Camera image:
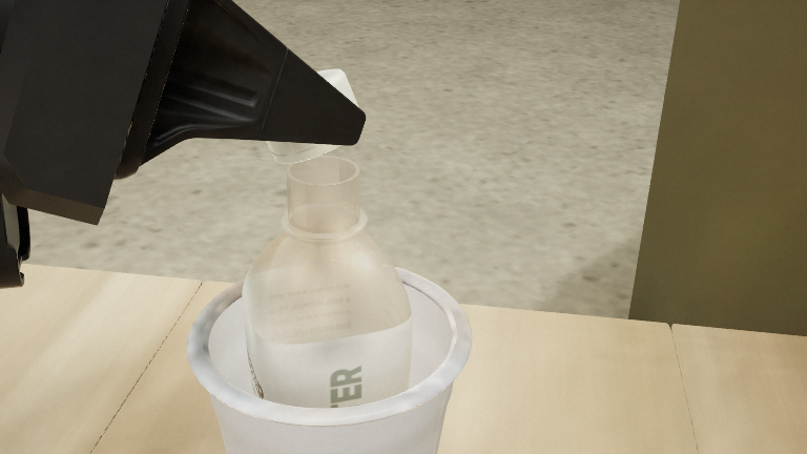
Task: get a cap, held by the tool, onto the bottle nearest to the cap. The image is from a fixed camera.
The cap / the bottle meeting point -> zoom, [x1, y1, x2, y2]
[250, 80, 380, 210]
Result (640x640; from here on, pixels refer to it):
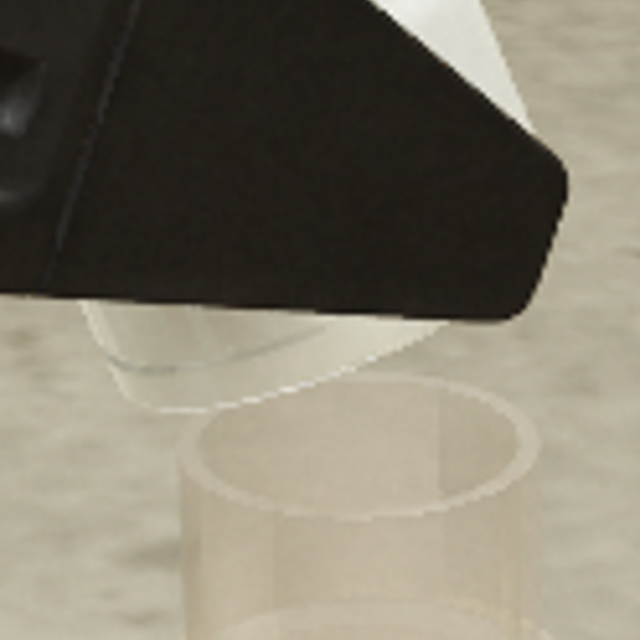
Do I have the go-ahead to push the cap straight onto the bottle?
Not yet. Swing the cap's back end 21° right and 5° closer to the camera, pivoting on its leading end. Then push it straight on.
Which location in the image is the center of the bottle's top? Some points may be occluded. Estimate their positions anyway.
[359, 441]
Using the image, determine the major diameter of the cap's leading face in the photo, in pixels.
479 px
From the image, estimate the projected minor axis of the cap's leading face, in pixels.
130 px
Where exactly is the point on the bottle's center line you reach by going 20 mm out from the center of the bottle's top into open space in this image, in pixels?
[352, 167]
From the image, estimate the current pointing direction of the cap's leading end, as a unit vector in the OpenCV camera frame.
[0.35, 0.85, 0.39]
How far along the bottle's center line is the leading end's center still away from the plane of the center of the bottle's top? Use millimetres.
10 mm
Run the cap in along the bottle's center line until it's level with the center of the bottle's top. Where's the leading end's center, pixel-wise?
[347, 440]
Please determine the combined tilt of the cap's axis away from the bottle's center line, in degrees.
22°
